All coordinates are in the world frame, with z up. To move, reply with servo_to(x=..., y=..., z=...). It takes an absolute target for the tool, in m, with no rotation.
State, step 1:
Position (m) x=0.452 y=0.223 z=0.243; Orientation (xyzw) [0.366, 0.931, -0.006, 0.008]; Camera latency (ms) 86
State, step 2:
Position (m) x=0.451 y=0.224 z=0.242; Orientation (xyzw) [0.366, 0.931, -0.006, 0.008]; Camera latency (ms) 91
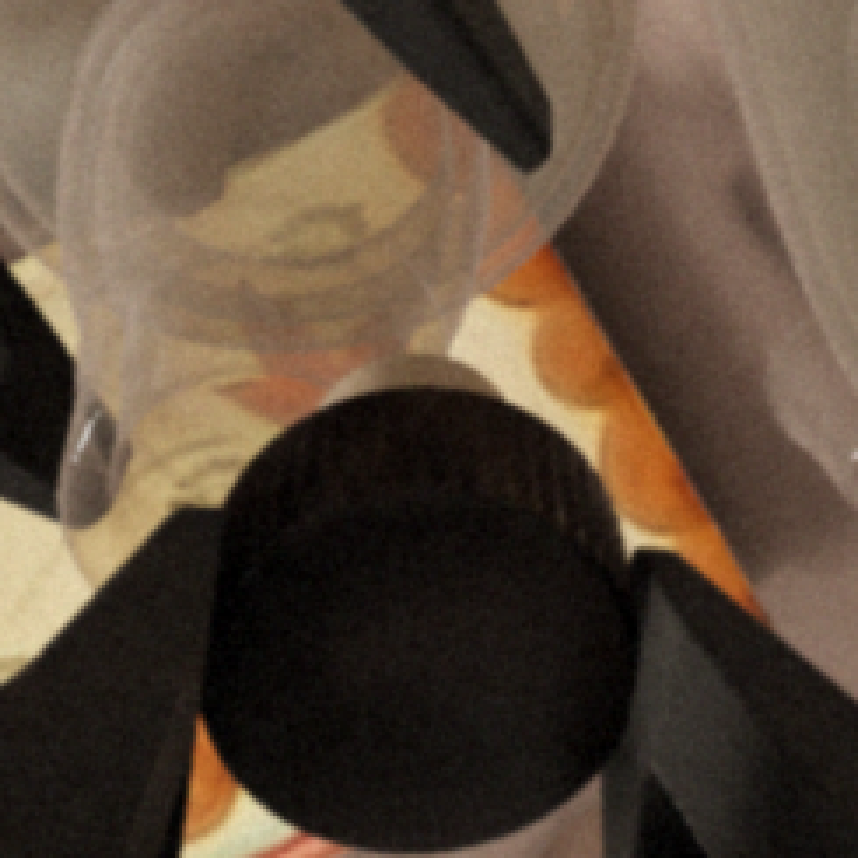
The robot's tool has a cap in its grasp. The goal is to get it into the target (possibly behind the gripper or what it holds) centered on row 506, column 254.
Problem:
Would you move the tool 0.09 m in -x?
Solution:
servo_to(x=0.361, y=0.224, z=0.242)
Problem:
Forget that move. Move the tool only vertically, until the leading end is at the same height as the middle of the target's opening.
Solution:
servo_to(x=0.451, y=0.224, z=0.239)
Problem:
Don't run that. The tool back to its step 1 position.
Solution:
servo_to(x=0.452, y=0.223, z=0.243)
